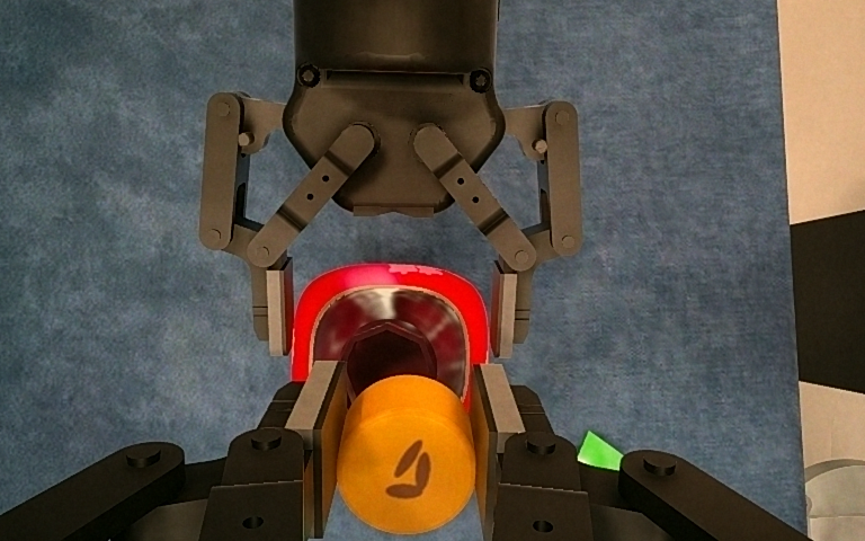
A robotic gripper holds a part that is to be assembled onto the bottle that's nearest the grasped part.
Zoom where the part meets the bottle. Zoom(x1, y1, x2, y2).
zoom(260, 221, 580, 541)
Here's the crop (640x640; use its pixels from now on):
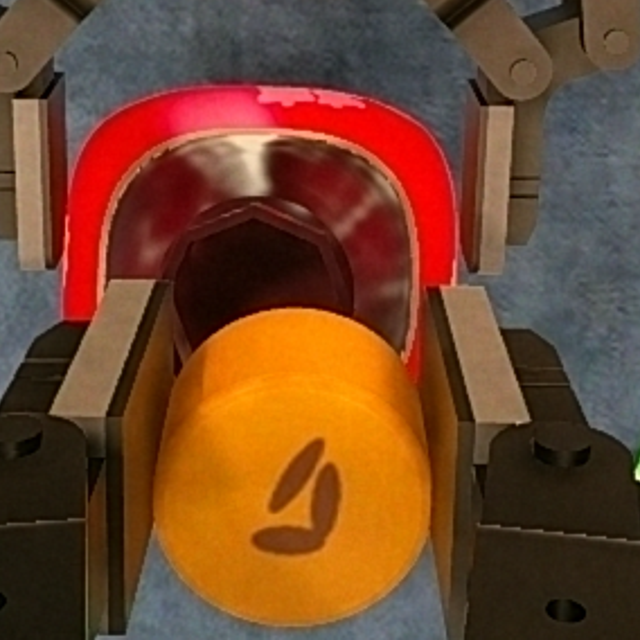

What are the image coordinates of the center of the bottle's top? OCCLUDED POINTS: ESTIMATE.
(252, 308)

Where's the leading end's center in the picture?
(294, 427)

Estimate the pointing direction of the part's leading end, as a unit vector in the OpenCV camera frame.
[-0.03, -0.24, 0.97]

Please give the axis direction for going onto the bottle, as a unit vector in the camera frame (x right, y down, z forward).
[-0.04, 0.05, 1.00]

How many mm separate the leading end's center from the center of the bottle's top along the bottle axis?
Unclear from nearly end-on: about 0 to 15 mm. A look from the side would help.

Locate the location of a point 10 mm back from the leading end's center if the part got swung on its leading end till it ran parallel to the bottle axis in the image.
(295, 444)

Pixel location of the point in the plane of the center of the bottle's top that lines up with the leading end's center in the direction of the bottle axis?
(294, 417)

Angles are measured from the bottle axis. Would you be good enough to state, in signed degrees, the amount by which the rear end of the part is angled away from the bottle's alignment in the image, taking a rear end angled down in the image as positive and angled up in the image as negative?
+17°

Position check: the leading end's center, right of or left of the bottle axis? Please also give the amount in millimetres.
5 mm right

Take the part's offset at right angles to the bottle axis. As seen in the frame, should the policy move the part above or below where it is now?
Above
